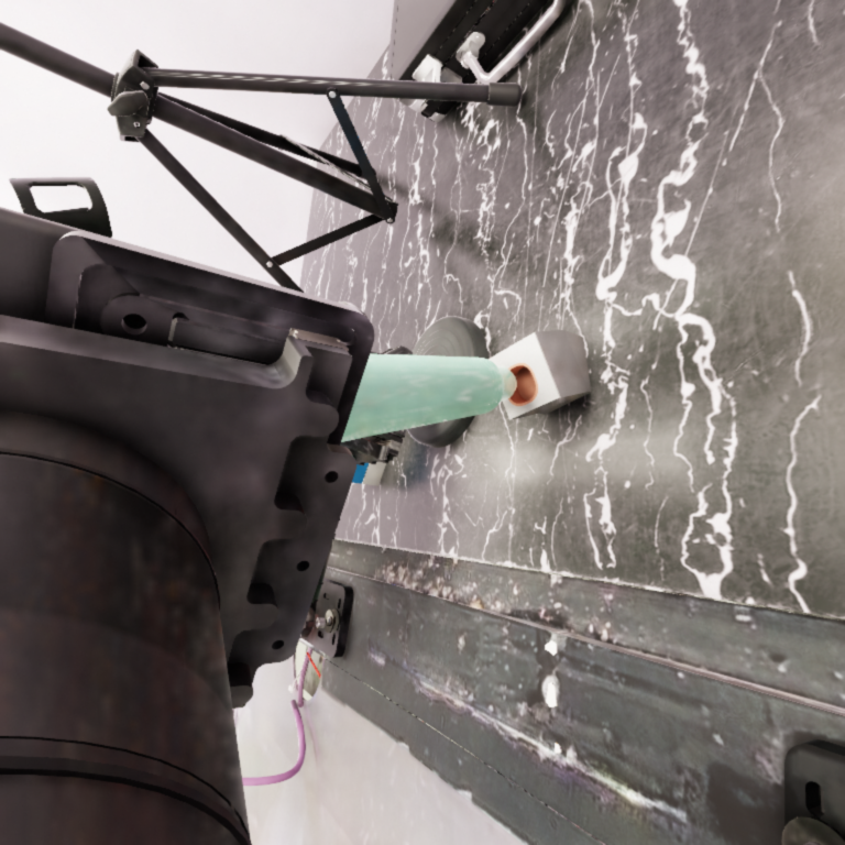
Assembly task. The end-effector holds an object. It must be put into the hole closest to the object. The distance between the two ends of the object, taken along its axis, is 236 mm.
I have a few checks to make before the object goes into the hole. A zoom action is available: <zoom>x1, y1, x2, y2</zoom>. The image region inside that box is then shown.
<zoom>400, 270, 590, 460</zoom>
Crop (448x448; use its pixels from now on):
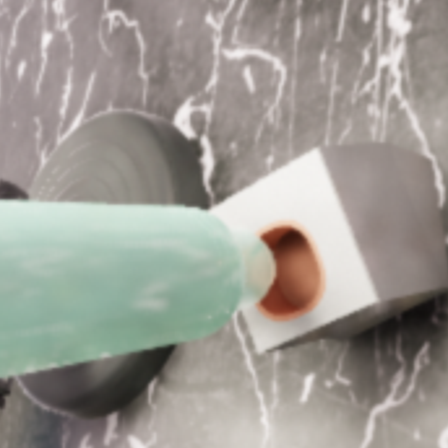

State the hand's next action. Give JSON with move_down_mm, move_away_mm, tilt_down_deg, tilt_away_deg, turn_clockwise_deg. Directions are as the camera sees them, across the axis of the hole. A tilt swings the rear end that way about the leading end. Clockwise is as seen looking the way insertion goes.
{"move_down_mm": 2.1, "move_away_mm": -8.6, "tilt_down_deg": 2, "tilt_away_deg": 13, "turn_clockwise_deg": 0}

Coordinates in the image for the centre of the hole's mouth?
(282, 271)

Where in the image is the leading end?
(248, 268)

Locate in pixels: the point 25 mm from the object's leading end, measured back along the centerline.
(205, 272)

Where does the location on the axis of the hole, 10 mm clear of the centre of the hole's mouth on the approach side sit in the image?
(259, 275)

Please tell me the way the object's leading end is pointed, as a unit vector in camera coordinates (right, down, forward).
[0.55, -0.10, 0.83]

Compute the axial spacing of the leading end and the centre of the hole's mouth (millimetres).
2.8

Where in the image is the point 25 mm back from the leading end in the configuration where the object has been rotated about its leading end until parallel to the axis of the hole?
(186, 279)

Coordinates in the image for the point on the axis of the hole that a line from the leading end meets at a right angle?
(275, 272)

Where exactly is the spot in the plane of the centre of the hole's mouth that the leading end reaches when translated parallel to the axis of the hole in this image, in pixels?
(254, 267)

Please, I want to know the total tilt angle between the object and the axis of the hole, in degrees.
13
